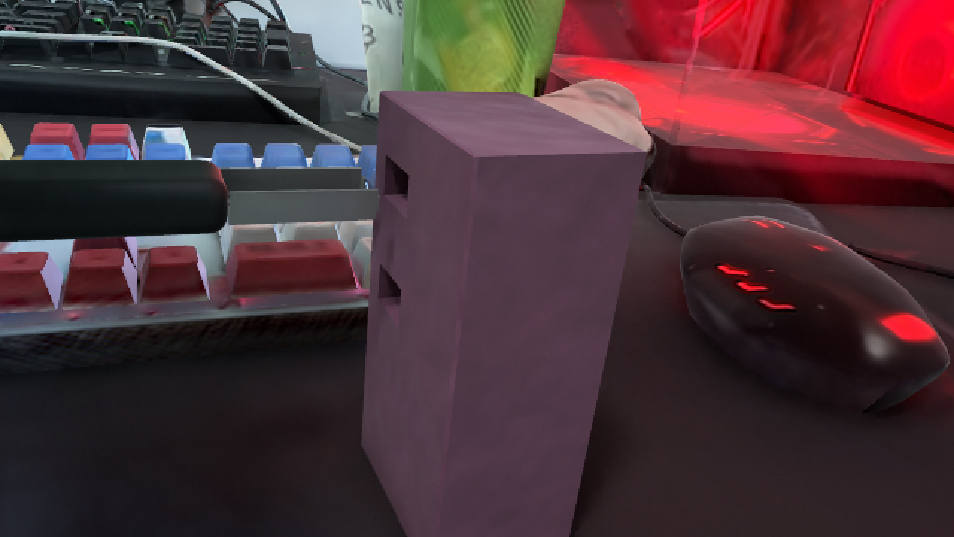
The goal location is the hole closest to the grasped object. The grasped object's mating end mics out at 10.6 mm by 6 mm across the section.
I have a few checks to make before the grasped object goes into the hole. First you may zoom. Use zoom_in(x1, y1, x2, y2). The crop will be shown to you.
zoom_in(190, 30, 480, 320)
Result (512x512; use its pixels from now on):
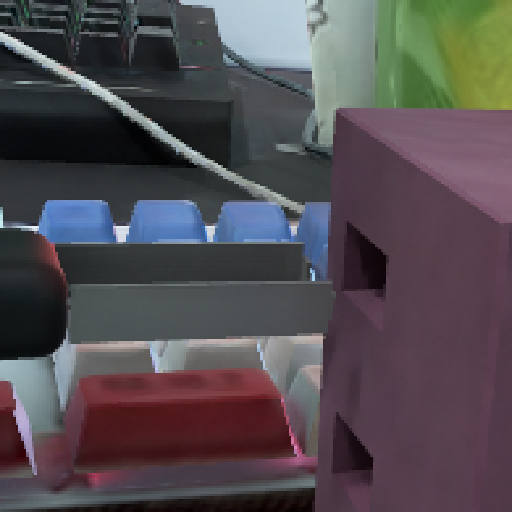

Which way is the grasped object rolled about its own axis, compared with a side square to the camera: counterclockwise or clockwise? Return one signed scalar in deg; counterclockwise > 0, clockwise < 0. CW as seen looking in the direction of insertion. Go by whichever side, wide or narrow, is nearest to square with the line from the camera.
-25

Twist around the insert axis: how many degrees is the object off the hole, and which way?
6°, clockwise

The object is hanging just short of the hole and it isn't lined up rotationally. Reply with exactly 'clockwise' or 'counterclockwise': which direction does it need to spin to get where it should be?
counterclockwise

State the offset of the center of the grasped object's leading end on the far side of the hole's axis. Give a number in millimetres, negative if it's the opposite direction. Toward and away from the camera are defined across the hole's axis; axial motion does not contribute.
2.2

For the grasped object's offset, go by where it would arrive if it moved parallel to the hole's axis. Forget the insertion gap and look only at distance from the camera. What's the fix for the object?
Move it toward the camera.

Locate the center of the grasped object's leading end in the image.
(319, 287)

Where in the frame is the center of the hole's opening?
(363, 274)

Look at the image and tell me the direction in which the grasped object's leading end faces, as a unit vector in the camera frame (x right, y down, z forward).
[0.89, -0.06, 0.45]

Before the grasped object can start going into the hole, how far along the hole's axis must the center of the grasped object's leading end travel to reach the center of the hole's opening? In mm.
4.3 mm

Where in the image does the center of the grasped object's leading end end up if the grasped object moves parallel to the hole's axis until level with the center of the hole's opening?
(357, 285)
